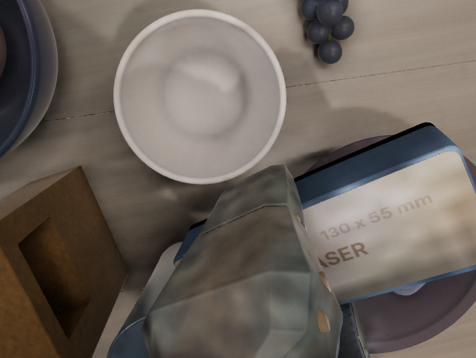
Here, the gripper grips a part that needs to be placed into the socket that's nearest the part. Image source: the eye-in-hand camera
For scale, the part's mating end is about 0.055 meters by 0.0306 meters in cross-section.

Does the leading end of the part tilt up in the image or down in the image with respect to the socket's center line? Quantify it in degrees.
Down, 3°
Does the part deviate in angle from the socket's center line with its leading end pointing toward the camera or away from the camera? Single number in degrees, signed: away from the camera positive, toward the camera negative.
20
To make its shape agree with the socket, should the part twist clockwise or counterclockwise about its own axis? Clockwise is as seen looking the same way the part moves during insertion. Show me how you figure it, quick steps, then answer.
Across its leading end, its midline runs from (180, 243) to (231, 315)
Matched to the socket, that would run from (181, 242) to (231, 317)
So it's rolled about 3° counterclockwise
So: Clockwise
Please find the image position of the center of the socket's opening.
(58, 275)
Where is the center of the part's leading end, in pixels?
(206, 280)
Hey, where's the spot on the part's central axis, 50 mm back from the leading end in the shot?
(289, 251)
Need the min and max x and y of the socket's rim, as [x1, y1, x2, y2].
[17, 216, 90, 340]
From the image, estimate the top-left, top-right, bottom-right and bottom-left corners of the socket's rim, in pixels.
(17, 244), (49, 216), (90, 299), (68, 340)
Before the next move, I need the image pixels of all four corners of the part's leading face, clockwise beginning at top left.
(188, 227), (236, 295), (226, 338), (170, 262)
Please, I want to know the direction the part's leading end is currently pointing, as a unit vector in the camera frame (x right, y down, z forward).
[-0.84, 0.41, 0.35]
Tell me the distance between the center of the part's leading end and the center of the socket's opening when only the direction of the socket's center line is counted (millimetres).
78.8 mm
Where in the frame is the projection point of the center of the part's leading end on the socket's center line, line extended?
(192, 232)
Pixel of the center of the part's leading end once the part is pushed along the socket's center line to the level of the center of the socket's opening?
(70, 324)
